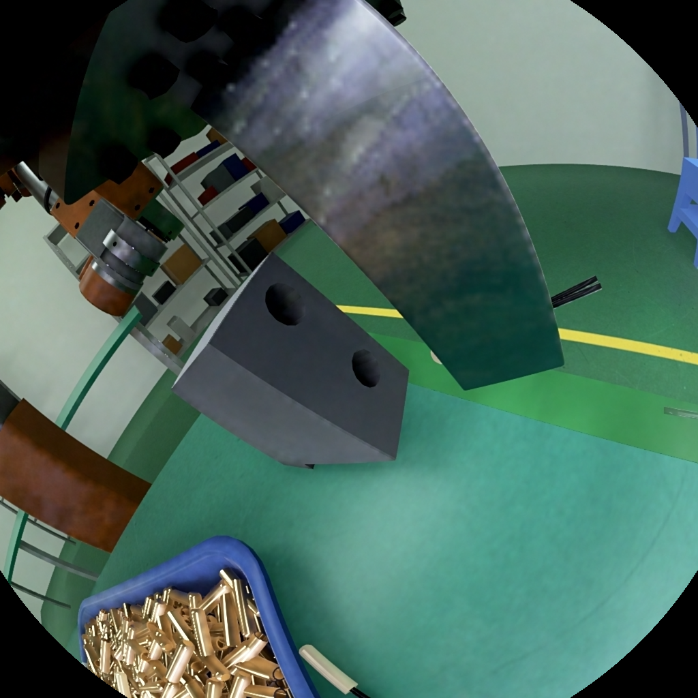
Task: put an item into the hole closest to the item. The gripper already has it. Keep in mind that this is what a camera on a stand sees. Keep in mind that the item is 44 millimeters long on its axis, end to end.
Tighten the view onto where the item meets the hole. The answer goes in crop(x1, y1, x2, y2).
crop(330, 320, 490, 480)
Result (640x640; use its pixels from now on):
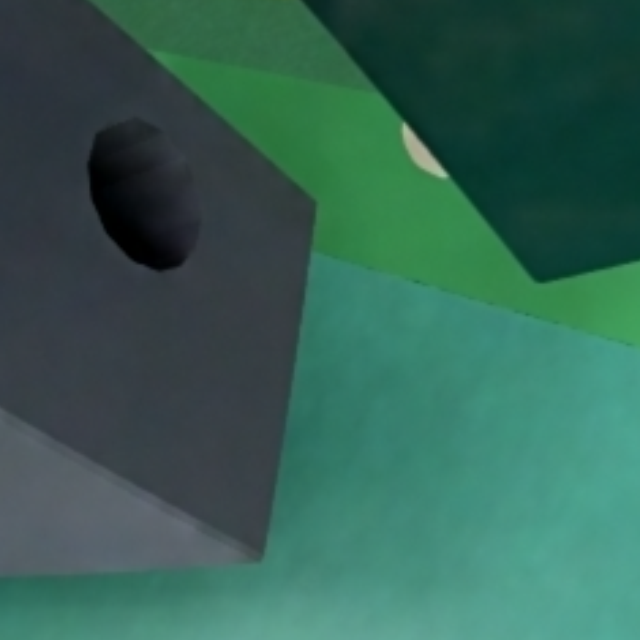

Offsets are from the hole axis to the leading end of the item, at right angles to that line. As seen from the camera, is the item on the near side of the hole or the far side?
far

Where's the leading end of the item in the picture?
[419, 142]

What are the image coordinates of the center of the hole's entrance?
[147, 192]

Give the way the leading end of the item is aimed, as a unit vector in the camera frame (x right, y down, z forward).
[-0.63, 0.35, 0.70]

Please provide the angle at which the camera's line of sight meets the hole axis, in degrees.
51

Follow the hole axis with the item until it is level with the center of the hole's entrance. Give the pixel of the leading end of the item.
[186, 223]

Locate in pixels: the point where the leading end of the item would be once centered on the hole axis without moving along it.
[382, 103]
